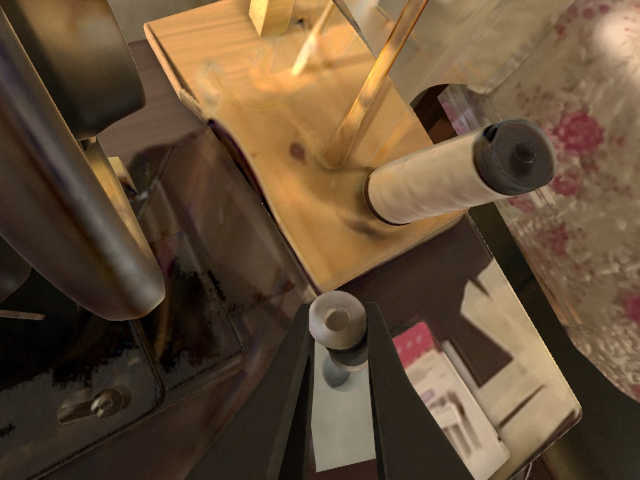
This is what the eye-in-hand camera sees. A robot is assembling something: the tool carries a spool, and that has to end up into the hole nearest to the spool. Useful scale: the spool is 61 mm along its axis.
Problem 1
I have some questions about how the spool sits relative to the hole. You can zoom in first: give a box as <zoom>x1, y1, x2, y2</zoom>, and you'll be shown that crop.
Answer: <zoom>220, 200, 500, 480</zoom>
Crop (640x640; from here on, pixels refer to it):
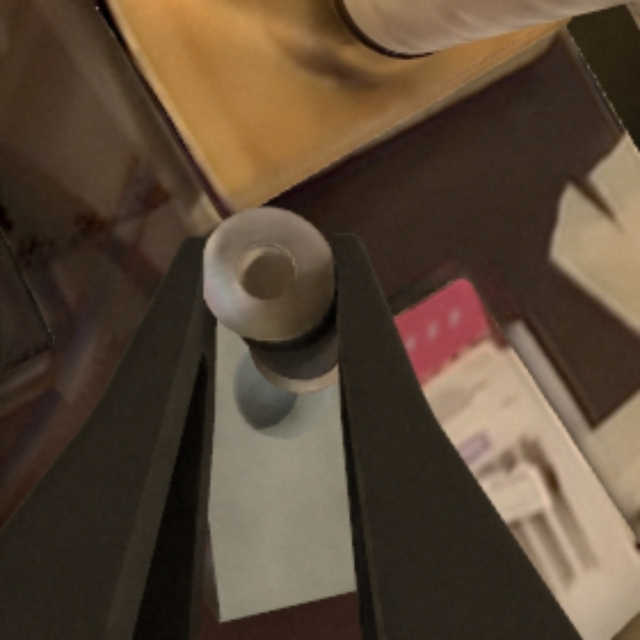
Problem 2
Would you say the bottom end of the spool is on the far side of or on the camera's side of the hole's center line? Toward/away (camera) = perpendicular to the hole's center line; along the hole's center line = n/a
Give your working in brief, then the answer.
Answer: Leading end at [301, 341], hole at [283, 385]
Gap along the axis ≈ 35.3 mm
Pushed straight in, it lands at [255, 343]
Its miss has a component of 28.4 px towards the camera
Scale that way ≈ 4.15 px/mm
Offset = 28.4 / 4.15 = 6.8 mm
So: Camera's side
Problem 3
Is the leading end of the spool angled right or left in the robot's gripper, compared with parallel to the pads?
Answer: Right
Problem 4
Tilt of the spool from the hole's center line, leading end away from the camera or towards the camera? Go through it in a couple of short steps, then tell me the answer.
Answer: Leading end at [301, 341]
50 mm back along its center line: [271, 292]
If it were straight, that would be at [410, 334]
The difference has a component of 128.1 px towards the camera
At about 6.69 px/mm, that's 128.1 / 6.69 = 19.1 mm
Its tail end leans asin(19.1 / 50) = 22° that way, so its leading end points away from the camera
So: Away
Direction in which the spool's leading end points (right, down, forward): [0.16, 0.40, 0.90]
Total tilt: 23°
